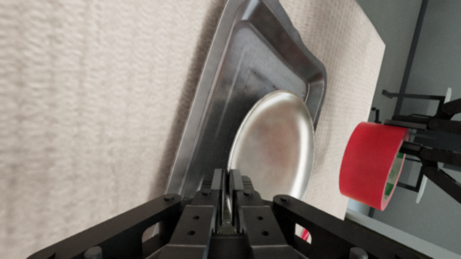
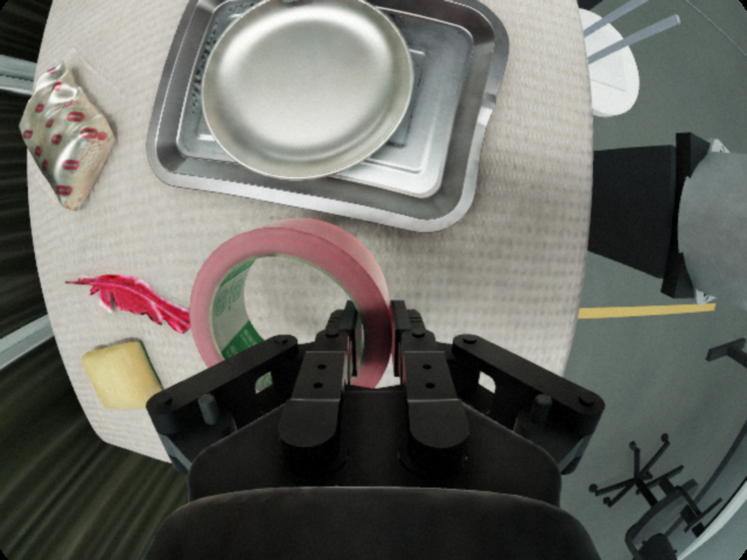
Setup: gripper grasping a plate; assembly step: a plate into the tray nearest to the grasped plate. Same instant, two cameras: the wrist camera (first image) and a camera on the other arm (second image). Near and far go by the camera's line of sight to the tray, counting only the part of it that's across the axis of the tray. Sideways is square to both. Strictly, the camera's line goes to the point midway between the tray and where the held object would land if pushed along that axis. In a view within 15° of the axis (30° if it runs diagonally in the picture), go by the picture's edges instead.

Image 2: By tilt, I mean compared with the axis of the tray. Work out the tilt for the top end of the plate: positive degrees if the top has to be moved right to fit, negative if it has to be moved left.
-5°
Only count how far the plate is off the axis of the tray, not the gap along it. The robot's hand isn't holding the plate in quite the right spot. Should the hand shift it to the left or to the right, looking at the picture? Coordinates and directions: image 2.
It should shift it to the right.
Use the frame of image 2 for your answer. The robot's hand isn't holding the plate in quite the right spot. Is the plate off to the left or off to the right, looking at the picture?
It's off to the left.
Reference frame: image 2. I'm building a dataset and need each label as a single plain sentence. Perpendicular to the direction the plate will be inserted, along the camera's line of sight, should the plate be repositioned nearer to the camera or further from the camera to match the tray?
It should be repositioned further from the camera.
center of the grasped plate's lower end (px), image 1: [270, 162]
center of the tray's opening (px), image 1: [261, 158]
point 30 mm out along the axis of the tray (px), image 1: [288, 168]
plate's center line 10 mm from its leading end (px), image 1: [279, 164]
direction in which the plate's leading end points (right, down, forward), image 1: [-0.69, -0.11, 0.72]
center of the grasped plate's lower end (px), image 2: [305, 80]
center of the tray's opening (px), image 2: [311, 73]
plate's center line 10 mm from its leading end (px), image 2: [303, 75]
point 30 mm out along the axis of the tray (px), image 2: [301, 57]
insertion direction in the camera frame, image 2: [0.00, -0.28, 0.96]
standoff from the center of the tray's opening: 6.2 mm
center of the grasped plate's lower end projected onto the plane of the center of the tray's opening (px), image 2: [307, 83]
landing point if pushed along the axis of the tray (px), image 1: [265, 160]
